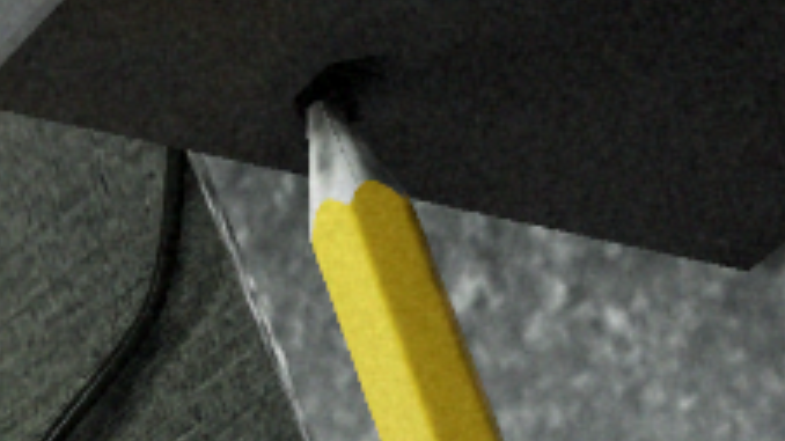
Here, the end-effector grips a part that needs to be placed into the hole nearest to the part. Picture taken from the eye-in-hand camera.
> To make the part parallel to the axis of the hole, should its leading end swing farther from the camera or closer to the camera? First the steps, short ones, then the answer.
Leading end at (319, 104)
20 mm back along its center line: (403, 332)
If it were straight, that would be at (429, 346)
The difference has a component of 19.7 px closer to the camera
At about 6.93 px/mm, that's 19.7 / 6.93 = 2.8 mm
Its tail end leans asin(2.8 / 20) = 8° that way, so its leading end points farther from the camera
Answer: closer
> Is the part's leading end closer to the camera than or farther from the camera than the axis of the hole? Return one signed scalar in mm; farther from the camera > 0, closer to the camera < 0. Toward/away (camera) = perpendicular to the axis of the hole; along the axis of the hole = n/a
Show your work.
Leading end at (319, 104), hole at (347, 92)
Gap along the axis ≈ 1.2 mm
Pushed straight in, it lands at (313, 91)
Its miss has a component of 14.5 px closer to the camera
Scale that way ≈ 7.6 px/mm
Offset = 14.5 / 7.6 = 1.9 mm
Answer: -1.9
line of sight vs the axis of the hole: 59 degrees
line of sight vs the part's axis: 51 degrees
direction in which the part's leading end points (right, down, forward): [-0.23, -0.73, 0.64]
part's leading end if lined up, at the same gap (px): (353, 105)
